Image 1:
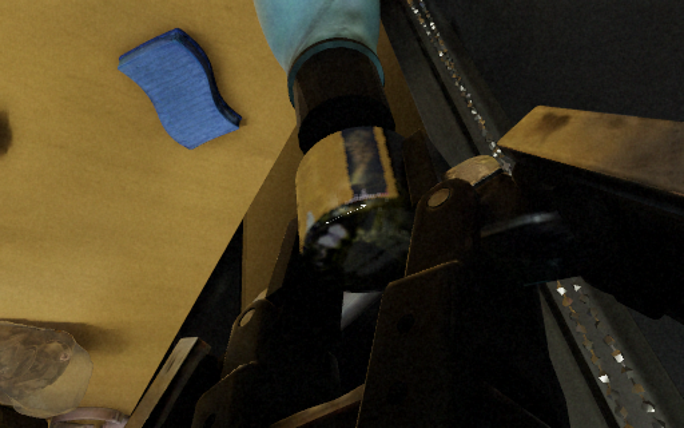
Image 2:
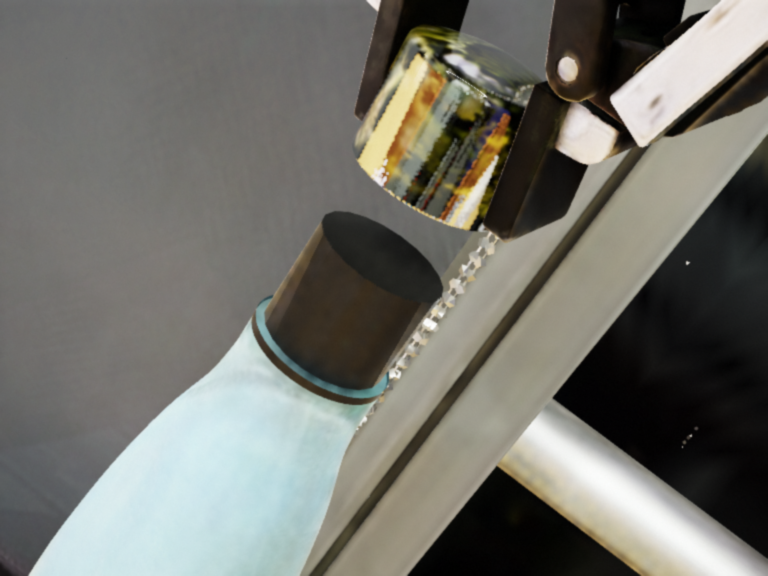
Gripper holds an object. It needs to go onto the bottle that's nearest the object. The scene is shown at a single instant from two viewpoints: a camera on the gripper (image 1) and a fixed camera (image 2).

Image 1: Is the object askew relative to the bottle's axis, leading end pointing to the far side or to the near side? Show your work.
If it were straight, the object would be seen about 47° from end-on
It's seen about 43° from end-on
Its back end leans 47 - 43 = 4° to the near side, so its leading end points to the far side
Final answer: Far side
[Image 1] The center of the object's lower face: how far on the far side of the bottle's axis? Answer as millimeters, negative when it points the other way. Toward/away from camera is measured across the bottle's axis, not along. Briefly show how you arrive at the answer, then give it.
Image 1: leading end at [358, 178], bottle at [347, 136]
Image 2: leading end at [427, 181], bottle at [383, 254]
Let g be the gap along the axis, d the offset away from image 1's camera, and s the offset to the right in image 1
s ≈ 0.7 mm
In image 1 it looks 13.2 mm out along the axis: 0.66 g + 0.75 d = 13.2
In image 2 it looks 19.3 mm out along the axis: 0.92 g + 0.21 d + 0.32 s = 19.3
Solving: g = 20.9 mm, d = -0.8 mm
Final answer: -0.8
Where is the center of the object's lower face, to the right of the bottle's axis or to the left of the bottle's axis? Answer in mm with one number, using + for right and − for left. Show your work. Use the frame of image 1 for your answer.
Leading end at [358, 178], bottle at [347, 136]
Gap along the axis ≈ 20.9 mm
Pushed straight on, it lands at [348, 134]
Its miss has a component of 2.0 px right
Scale that way ≈ 2.93 px/mm
Offset = 2.0 / 2.93 = 0.7 mm
Final answer: 0.7
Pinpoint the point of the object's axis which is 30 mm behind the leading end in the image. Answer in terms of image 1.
[375, 256]
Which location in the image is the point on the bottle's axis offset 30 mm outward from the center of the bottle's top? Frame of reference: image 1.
[362, 202]
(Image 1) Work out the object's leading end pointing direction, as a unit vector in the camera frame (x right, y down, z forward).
[-0.12, -0.73, 0.67]
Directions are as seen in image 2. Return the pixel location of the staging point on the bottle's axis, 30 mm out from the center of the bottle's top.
[452, 151]
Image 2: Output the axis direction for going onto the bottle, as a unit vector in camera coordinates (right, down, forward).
[-0.51, 0.76, 0.41]
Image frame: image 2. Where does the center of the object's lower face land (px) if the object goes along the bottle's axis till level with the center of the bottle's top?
[380, 252]
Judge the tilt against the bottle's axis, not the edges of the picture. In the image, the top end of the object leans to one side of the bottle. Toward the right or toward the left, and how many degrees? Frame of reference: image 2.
Toward the left, 3°
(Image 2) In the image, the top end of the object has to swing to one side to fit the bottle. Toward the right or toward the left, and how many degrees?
Toward the right, 3°
